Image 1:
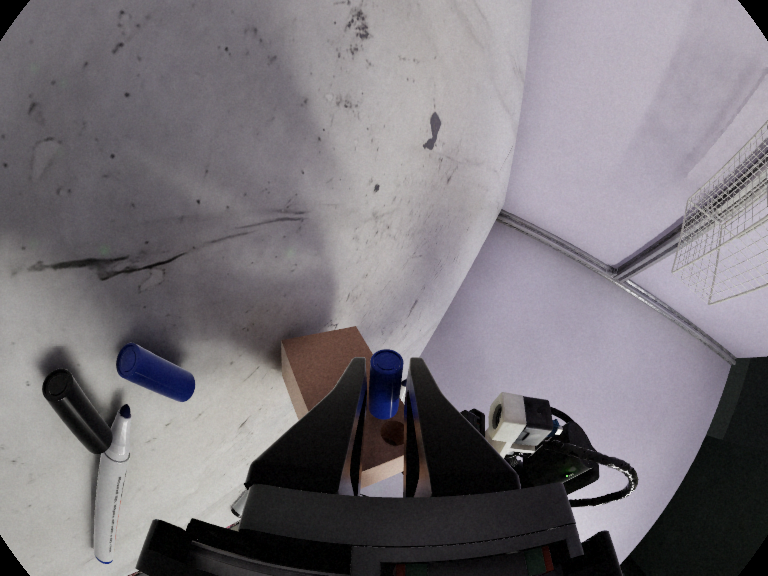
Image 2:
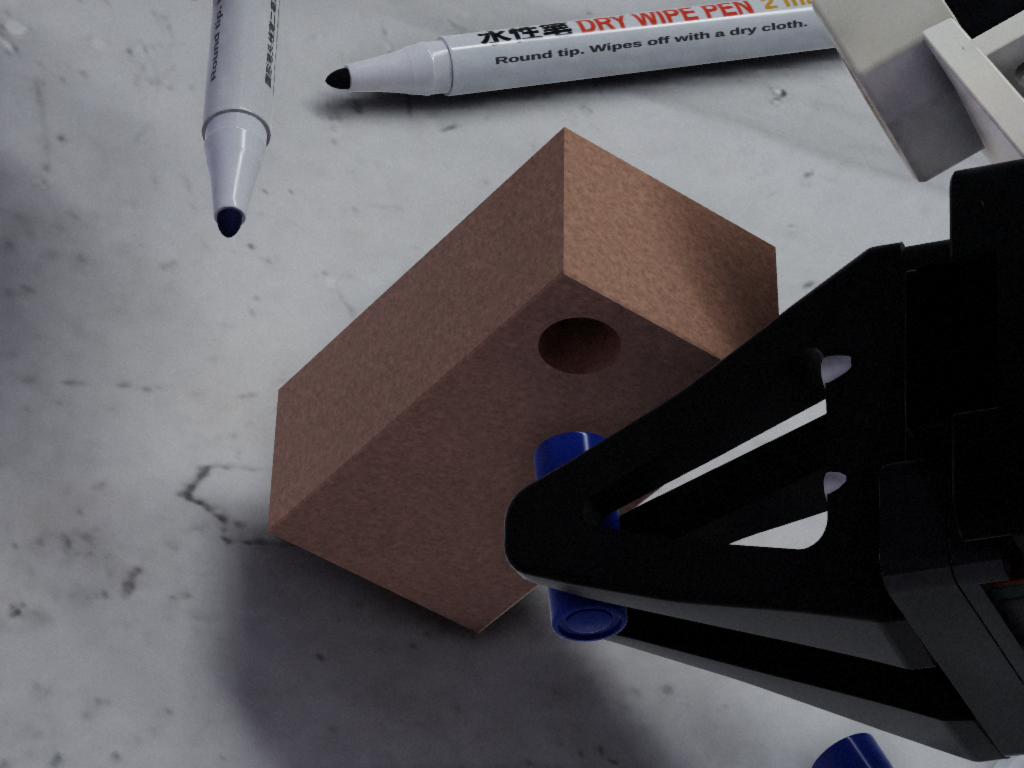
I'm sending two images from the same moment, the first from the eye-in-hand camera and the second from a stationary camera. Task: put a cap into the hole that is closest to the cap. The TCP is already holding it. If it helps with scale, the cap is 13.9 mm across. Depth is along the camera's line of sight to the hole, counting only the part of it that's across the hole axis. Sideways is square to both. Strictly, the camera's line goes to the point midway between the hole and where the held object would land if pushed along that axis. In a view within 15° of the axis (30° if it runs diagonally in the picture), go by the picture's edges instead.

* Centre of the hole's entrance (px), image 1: (394, 432)
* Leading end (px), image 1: (383, 406)
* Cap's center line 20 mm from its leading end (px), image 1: (385, 382)
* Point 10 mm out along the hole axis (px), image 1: (399, 423)
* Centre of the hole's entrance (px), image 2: (579, 346)
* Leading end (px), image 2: (573, 452)
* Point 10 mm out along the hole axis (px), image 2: (579, 388)
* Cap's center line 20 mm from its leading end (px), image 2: (582, 552)
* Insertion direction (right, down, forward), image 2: [0.01, -0.74, 0.67]
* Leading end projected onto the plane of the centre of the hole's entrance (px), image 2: (573, 386)
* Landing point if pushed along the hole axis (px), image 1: (376, 422)
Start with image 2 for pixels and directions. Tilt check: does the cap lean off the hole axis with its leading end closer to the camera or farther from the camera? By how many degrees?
9.1 deg closer
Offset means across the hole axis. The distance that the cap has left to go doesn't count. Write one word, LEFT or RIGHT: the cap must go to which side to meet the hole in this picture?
RIGHT
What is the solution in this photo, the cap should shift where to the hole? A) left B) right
B
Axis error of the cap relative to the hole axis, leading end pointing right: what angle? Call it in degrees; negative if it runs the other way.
-4.6
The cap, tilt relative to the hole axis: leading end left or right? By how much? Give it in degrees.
4.6 deg left
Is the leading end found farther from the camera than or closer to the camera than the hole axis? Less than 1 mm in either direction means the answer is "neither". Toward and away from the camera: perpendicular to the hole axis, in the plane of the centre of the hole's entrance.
Farther
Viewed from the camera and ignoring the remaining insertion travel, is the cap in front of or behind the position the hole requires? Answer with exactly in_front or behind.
behind
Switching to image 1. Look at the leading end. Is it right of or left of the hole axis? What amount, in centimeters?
1.05 cm left
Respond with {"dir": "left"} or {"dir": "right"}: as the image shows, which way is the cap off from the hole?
{"dir": "left"}
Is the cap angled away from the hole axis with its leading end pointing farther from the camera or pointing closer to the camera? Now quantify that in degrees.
4.6 deg farther
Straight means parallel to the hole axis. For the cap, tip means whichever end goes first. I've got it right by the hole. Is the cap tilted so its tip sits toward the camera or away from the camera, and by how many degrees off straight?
Tip away from the camera, 4.6°
